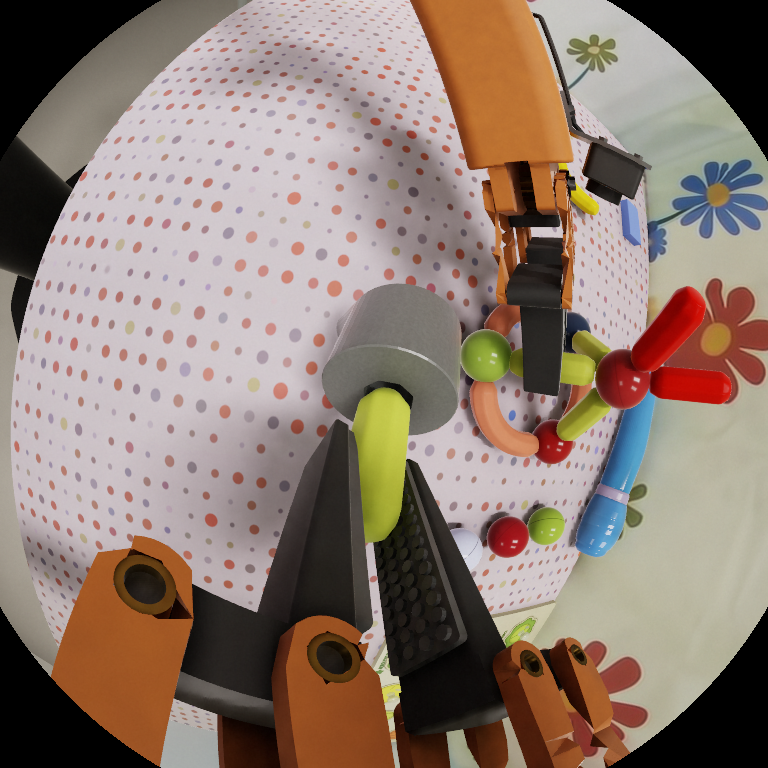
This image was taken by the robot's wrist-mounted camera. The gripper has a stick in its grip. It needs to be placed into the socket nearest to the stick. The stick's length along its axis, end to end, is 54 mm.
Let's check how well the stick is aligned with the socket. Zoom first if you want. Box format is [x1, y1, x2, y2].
[270, 310, 540, 580]
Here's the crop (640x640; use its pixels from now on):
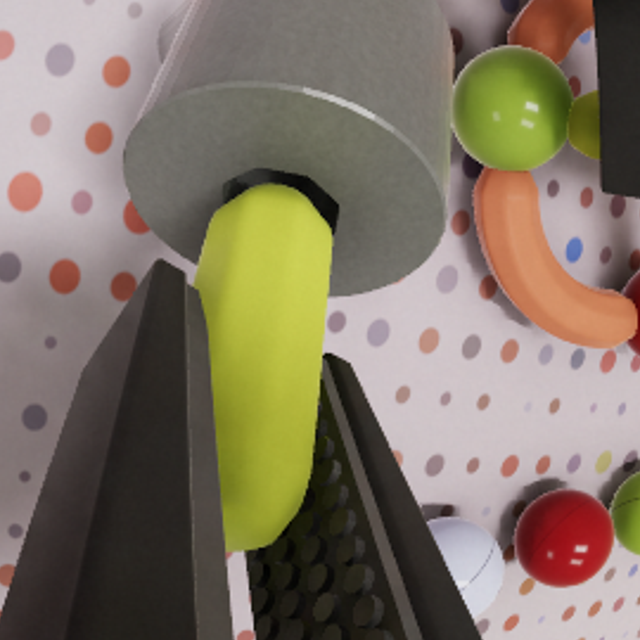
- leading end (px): (275, 213)
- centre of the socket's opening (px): (279, 209)
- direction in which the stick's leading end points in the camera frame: [0.12, -0.59, 0.80]
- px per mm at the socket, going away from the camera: 3.8
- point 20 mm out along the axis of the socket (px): (252, 317)
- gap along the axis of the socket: 2 mm
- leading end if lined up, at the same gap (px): (276, 220)
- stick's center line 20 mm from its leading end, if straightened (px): (247, 324)
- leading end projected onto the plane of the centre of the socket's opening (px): (277, 203)
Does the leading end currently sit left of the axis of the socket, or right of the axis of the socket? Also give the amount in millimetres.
0 mm
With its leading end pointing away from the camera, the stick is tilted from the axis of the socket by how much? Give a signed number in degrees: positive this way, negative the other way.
13
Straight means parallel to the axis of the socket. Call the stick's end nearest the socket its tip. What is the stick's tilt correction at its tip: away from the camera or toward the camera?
The tip needs 13° toward the camera.
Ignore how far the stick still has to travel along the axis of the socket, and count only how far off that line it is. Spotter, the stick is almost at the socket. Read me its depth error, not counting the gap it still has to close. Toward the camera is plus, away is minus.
+2 mm
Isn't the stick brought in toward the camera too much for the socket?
Yes
